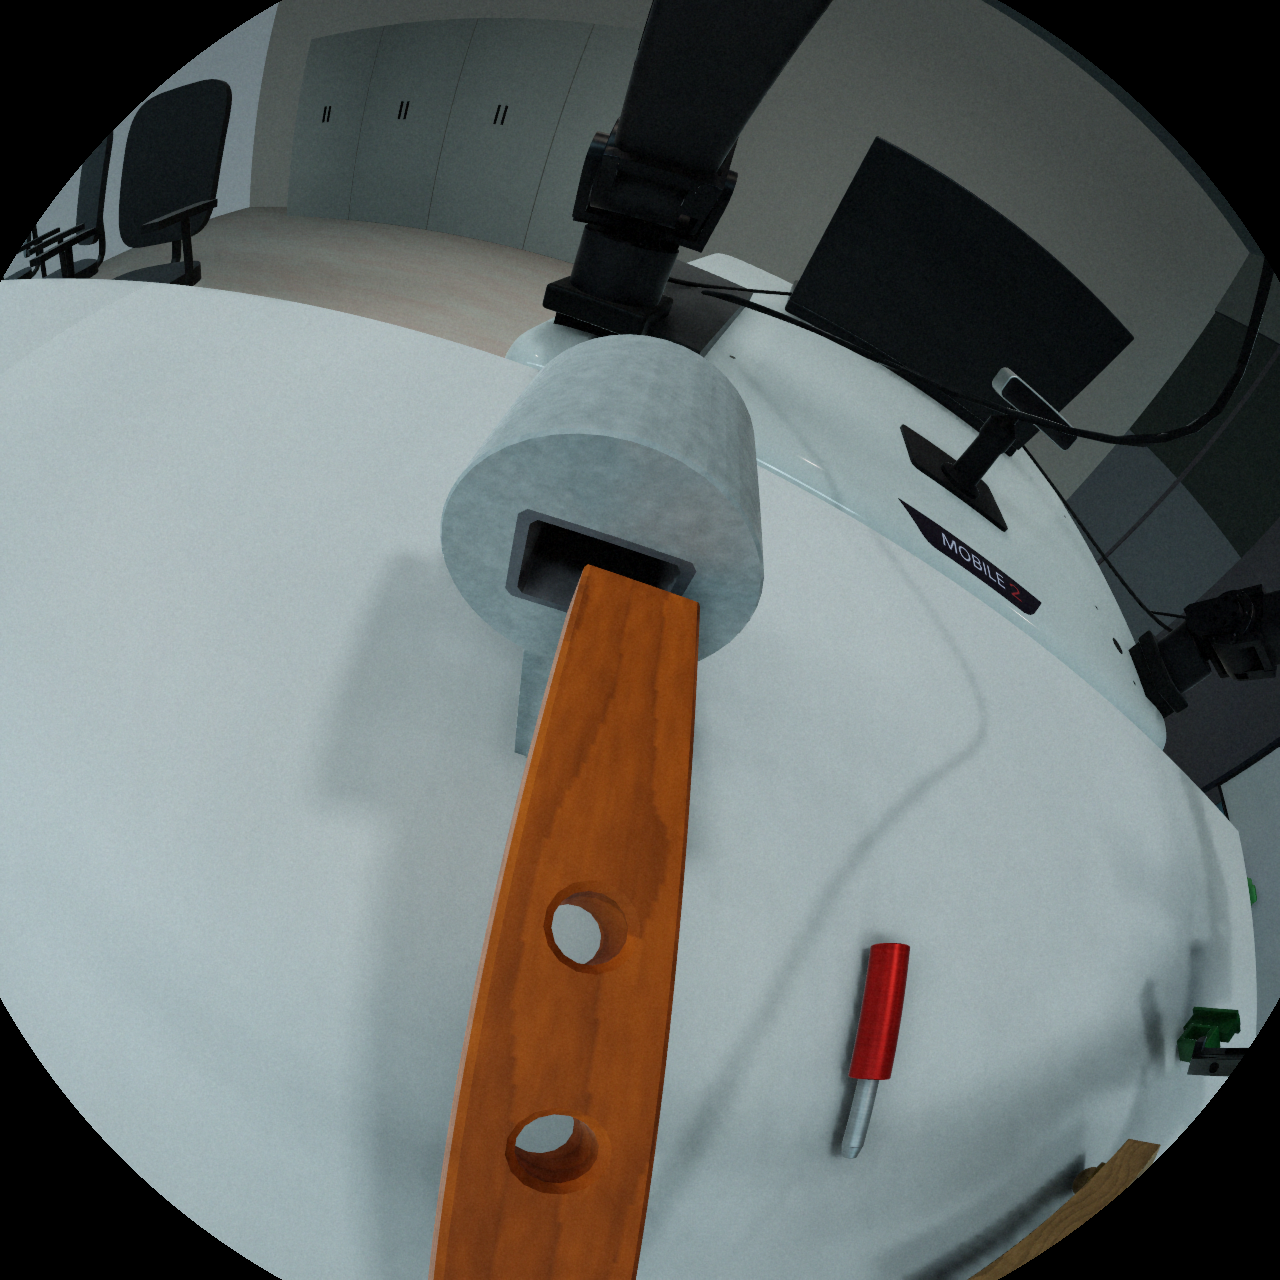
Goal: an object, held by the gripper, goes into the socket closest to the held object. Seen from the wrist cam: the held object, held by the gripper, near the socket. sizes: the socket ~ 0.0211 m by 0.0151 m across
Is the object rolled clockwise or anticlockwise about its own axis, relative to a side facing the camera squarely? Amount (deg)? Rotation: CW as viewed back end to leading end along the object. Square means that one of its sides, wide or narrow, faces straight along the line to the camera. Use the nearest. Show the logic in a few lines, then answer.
Across its leading end, its midline runs from (576, 586) to (687, 623)
Square to the camera, that would run from (574, 595) to (690, 615)
So it's rolled about 13° clockwise
=> Clockwise, 13°

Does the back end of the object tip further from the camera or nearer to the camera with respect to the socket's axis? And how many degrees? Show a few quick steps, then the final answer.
Leading end at (632, 605)
50 mm back along its center line: (565, 1014)
If it were straight, that would be at (555, 1011)
The difference has a component of 3.6 px nearer to the camera
At about 1.2 px/mm, that's 3.6 / 1.2 = 3.0 mm
Its back end leans asin(3.0 / 50) = 3° that way, so its leading end points further from the camera
=> Nearer, 3°

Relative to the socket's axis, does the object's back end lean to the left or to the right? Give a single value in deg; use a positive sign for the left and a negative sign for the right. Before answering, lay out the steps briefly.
Leading end at (632, 605)
50 mm back along its center line: (565, 1014)
If it were straight, that would be at (555, 1011)
The difference has a component of 8.8 px to the right
At about 11.18 px/mm, that's 8.8 / 11.18 = 0.8 mm
Its back end leans asin(0.8 / 50) = 1° that way, so its leading end points to the left
=> -1
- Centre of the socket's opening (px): (594, 579)
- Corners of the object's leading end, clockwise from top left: (586, 559), (702, 600), (673, 644), (567, 610)
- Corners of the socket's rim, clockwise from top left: (531, 517), (683, 567), (647, 632), (516, 591)
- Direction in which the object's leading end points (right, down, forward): [0.11, -0.74, 0.66]
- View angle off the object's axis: 45°
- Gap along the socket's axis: 3.6 mm
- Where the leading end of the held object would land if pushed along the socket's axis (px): (636, 586)
